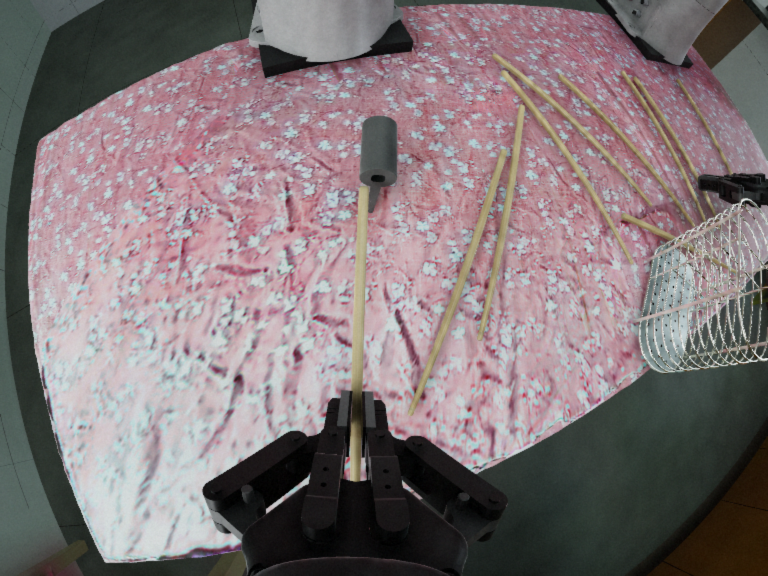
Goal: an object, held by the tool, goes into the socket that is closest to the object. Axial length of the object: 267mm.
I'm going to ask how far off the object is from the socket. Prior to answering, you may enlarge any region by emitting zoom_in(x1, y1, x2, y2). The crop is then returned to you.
zoom_in(320, 140, 420, 240)
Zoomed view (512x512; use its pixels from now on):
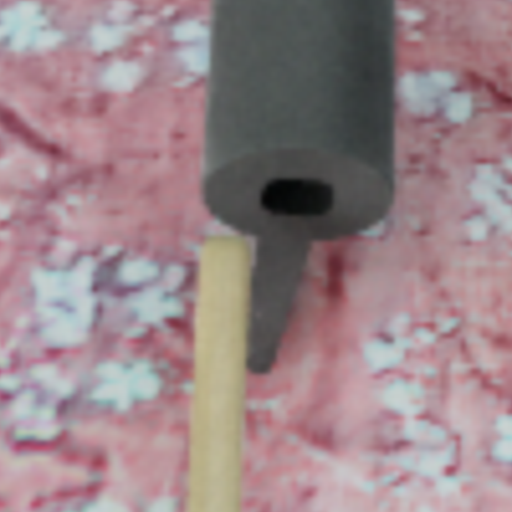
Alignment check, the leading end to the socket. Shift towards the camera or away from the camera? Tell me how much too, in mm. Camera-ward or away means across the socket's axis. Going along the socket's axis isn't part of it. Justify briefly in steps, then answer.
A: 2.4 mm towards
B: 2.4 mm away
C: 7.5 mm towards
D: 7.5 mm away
Leading end at (225, 239), socket at (297, 197)
Gap along the axis ≈ 8.4 mm
Pushed straight in, it lands at (228, 186)
Its miss has a component of 8.7 px towards the camera
Scale that way ≈ 3.56 px/mm
Offset = 8.7 / 3.56 = 2.4 mm
=> B
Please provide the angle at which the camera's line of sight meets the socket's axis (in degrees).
60°
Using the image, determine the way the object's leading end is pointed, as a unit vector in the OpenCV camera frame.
[0.02, -0.98, 0.21]
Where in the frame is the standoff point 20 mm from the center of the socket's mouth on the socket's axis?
(293, 325)
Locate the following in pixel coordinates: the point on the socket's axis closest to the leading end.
(296, 250)
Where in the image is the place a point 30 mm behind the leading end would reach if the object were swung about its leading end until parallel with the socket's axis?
(216, 441)
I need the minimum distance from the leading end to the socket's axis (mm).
9.9 mm
